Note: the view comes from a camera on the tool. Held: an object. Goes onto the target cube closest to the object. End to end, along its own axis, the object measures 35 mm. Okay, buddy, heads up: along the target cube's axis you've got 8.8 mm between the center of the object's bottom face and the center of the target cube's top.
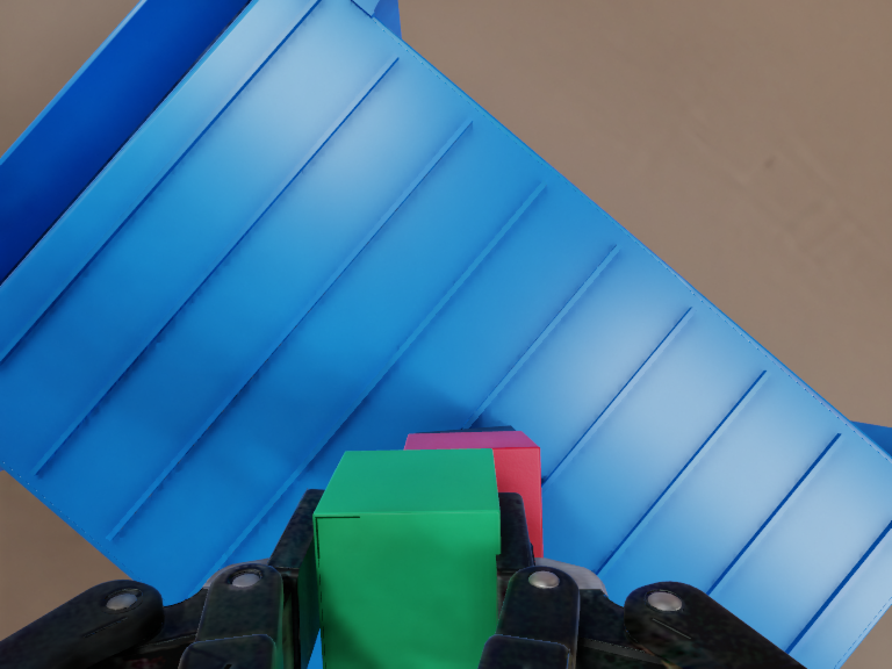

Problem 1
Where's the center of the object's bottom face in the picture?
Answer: [421, 518]

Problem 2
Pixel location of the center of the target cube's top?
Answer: [473, 518]

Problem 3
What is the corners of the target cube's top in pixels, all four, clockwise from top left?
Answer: [402, 450], [541, 446], [545, 586], [405, 590]

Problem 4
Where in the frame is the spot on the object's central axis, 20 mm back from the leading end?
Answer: [415, 559]

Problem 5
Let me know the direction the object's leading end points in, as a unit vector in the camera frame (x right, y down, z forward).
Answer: [0.03, -0.17, 0.99]

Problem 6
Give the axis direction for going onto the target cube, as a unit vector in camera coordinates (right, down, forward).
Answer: [-0.02, 0.02, 1.00]

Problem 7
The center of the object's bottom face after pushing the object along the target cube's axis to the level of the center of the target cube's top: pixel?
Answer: [421, 510]

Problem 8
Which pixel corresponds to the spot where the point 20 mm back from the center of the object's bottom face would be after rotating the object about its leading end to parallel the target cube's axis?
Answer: [419, 541]

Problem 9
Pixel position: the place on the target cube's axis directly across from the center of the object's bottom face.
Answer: [475, 526]

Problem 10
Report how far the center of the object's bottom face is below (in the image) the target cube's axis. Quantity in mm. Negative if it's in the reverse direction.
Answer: -2

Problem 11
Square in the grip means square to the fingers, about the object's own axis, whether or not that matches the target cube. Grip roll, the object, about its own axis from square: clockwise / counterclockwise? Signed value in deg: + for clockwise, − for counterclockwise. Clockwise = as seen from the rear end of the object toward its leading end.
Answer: 0

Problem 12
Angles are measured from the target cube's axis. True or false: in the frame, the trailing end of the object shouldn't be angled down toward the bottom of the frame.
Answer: True

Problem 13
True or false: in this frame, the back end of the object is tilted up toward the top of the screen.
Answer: False

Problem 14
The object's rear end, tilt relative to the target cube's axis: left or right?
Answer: left

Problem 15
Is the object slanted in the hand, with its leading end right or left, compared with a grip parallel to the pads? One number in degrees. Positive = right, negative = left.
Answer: 0

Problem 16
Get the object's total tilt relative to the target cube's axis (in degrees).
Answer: 12°
